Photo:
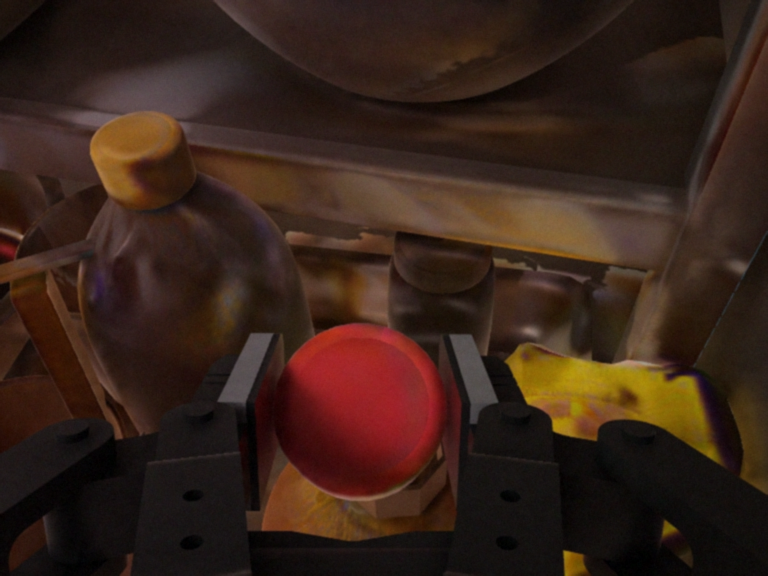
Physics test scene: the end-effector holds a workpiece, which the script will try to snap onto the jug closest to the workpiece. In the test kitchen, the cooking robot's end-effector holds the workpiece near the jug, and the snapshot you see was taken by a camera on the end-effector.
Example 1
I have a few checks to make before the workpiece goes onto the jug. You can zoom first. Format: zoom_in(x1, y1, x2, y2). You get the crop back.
zoom_in(170, 226, 520, 576)
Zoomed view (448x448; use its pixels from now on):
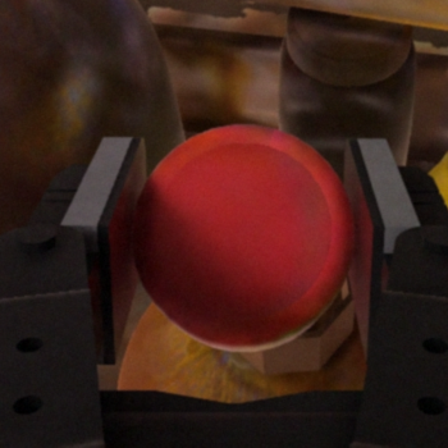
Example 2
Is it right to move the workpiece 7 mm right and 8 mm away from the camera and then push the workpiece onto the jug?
No. Swing the workpiece's top 22 degrees away from the camera, pivoting on its leading end. Then make that move, and push it straight on.
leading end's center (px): (244, 249)
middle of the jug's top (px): (285, 275)
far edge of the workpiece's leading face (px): (239, 153)
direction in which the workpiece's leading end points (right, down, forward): [-0.03, 0.33, 0.94]
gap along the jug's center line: 26 mm
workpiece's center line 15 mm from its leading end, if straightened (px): (239, 203)
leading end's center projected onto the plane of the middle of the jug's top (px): (252, 312)
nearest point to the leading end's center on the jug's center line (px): (282, 209)
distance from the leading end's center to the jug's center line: 11 mm
